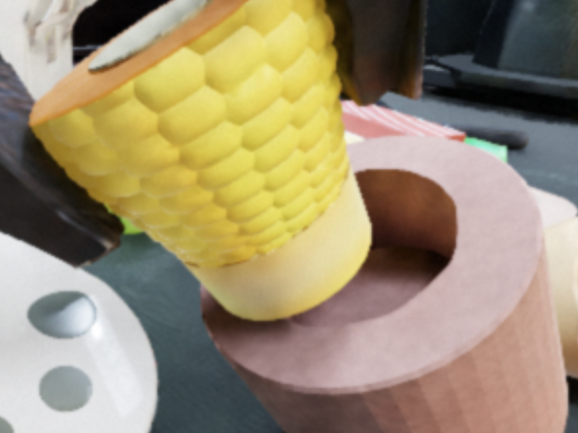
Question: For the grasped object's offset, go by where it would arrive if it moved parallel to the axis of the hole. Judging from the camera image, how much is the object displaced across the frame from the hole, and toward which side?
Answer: 8.6 mm toward the left
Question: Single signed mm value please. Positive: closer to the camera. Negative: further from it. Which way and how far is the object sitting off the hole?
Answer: 0.8
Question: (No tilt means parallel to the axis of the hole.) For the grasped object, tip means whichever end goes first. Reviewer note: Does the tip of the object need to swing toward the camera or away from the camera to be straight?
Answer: The tip needs to swing 5.4° away from the camera.
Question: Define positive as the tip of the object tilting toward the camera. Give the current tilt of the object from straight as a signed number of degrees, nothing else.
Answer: 5.4
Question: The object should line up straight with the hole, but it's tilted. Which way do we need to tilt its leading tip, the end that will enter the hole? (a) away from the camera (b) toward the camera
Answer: a
